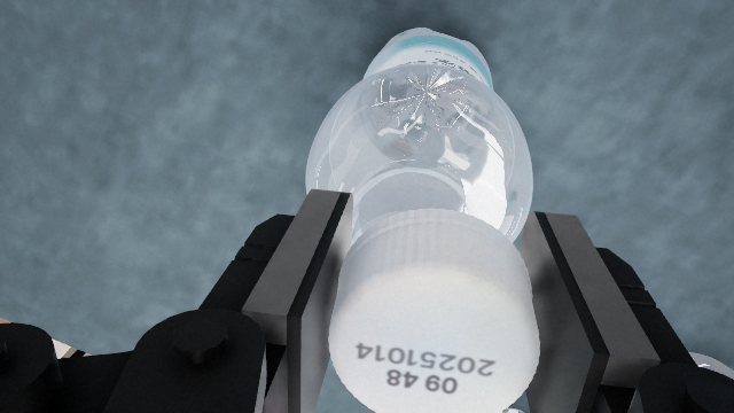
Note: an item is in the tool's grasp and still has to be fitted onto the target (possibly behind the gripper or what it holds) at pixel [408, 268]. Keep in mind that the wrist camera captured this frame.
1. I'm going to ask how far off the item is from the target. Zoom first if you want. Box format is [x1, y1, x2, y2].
[240, 53, 600, 413]
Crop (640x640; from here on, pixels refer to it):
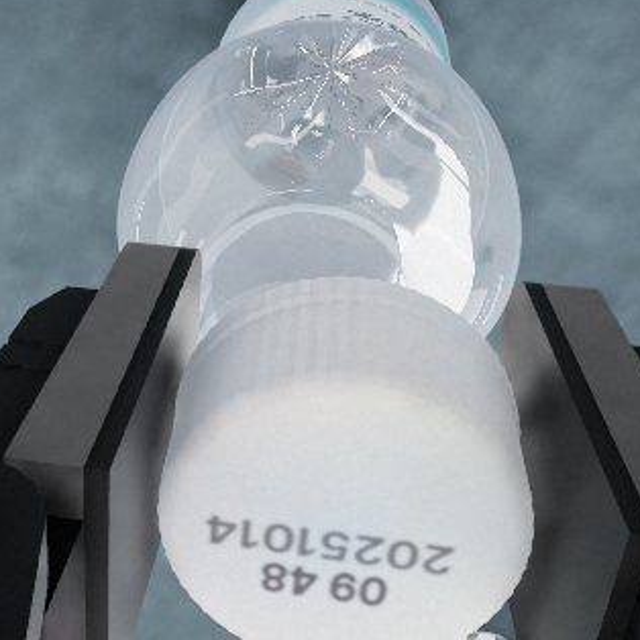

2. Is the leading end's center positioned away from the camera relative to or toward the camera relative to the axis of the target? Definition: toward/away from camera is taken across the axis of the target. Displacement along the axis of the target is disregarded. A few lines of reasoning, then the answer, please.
Leading end at (342, 426), target at (299, 382)
Gap along the axis ≈ 17.3 mm
Pushed straight on, it lands at (344, 335)
Its miss has a component of 50.3 px toward the camera
Scale that way ≈ 8.03 px/mm
Offset = 50.3 / 8.03 = 6.3 mm
So: Toward

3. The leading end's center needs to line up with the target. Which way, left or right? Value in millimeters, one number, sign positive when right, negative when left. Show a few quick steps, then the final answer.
Leading end at (342, 426), target at (299, 382)
Gap along the axis ≈ 17.3 mm
Pushed straight on, it lands at (344, 335)
Its miss has a component of 42.2 px right
Scale that way ≈ 9.26 px/mm
Offset = 42.2 / 9.26 = 4.6 mm
So: -4.6

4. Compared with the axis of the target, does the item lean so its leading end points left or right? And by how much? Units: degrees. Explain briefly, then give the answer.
Leading end at (342, 426)
10 mm back along its center line: (341, 497)
If it were straight, that would be at (340, 495)
The difference has a component of 0.8 px right
At about 12.46 px/mm, that's 0.8 / 12.46 = 0.1 mm
Its tail end leans asin(0.1 / 10) = 1° that way, so its leading end points left
So: Left, 1°

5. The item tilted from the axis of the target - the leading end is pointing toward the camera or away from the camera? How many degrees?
Toward, 2°
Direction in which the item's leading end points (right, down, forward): [0.12, -0.44, 0.89]
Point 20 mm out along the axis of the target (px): (287, 495)
